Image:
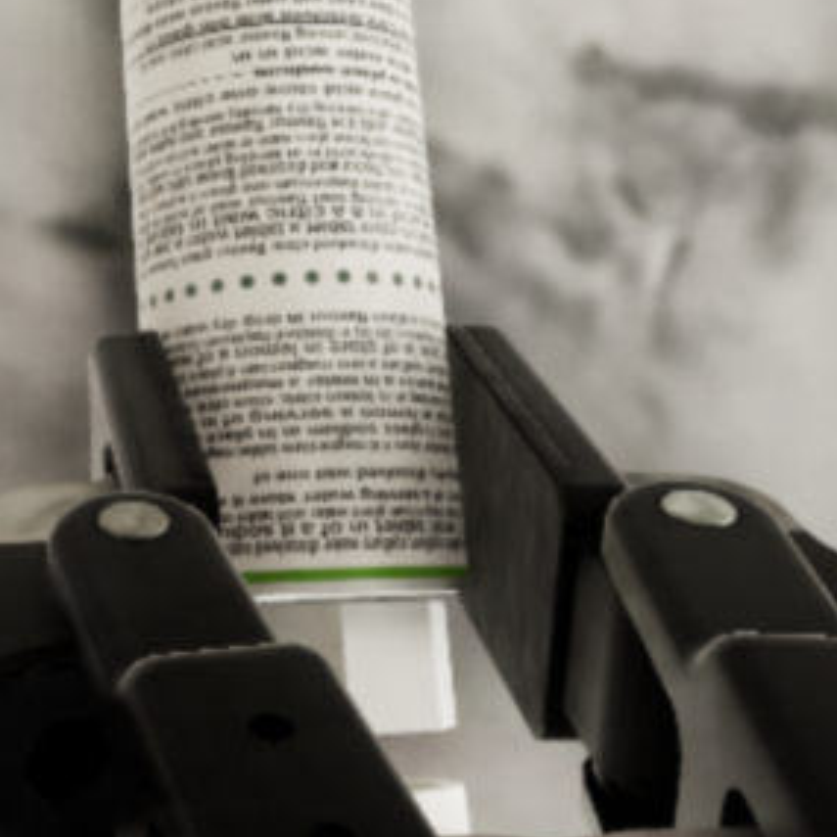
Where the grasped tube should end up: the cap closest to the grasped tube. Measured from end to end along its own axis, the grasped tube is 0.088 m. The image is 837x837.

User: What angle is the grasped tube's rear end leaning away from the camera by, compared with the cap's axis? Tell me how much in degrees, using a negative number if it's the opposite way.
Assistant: -1
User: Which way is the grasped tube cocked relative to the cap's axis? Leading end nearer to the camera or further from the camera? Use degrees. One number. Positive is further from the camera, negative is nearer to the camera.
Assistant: +1
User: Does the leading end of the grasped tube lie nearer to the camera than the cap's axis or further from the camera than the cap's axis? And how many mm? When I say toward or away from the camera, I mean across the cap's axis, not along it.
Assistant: Hard to tell from this view: probably between 12.0 mm nearer and 5.0 mm further. I'd look again from closer, or from another side.
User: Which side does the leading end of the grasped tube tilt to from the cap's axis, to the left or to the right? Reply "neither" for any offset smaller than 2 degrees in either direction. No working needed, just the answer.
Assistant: neither
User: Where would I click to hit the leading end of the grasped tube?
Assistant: (324, 729)
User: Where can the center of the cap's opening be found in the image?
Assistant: (299, 788)
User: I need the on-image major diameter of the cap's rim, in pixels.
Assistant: 280
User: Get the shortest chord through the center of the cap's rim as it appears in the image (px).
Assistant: 19
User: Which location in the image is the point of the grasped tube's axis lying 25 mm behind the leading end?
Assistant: (301, 450)
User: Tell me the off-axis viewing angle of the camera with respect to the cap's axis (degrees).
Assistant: 86
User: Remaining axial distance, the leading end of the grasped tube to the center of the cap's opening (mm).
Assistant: 4.9 mm
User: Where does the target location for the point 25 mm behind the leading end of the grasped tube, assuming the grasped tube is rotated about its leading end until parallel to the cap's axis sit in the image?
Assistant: (297, 450)
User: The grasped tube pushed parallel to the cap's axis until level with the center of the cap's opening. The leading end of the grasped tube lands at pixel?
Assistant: (329, 787)
